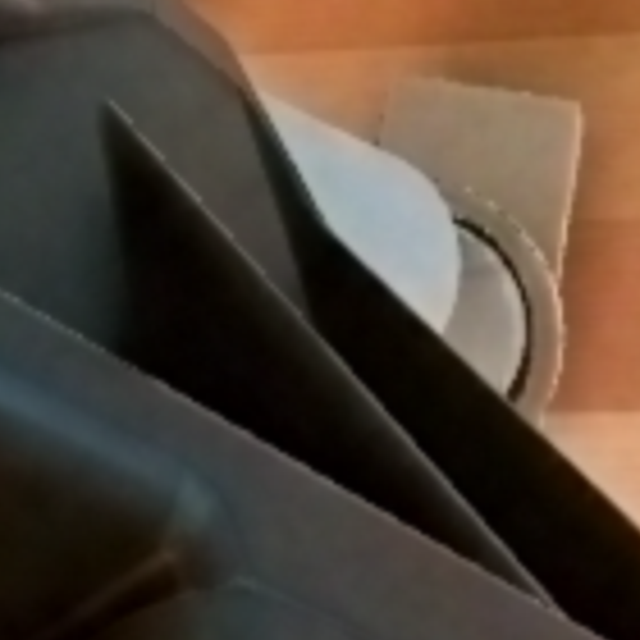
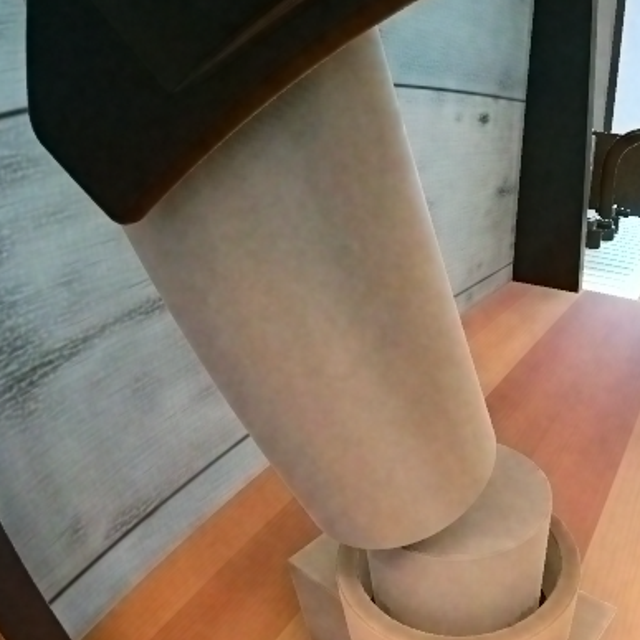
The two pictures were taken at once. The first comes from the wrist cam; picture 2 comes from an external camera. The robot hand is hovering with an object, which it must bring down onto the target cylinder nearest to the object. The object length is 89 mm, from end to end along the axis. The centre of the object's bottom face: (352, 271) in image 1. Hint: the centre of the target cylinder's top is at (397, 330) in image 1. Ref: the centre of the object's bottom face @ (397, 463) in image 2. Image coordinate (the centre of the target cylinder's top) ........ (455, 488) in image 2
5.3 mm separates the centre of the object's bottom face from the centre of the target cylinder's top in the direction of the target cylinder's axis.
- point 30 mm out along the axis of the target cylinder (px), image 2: (459, 292)
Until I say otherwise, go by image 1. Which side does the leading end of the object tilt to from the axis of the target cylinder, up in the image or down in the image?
down
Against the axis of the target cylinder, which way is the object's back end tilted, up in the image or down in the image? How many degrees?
7.3° up
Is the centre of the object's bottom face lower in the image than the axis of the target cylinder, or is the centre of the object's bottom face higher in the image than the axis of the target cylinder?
higher
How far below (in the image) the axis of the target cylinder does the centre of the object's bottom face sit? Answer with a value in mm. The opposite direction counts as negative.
-7
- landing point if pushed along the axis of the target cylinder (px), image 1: (359, 271)
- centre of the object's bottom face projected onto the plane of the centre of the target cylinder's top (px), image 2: (399, 492)
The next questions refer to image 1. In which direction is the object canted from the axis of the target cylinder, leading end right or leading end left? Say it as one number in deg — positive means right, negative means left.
18.6
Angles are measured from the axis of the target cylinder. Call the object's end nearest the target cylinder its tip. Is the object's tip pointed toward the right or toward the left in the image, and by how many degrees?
Toward the right, 18.6°
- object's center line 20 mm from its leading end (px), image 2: (343, 355)
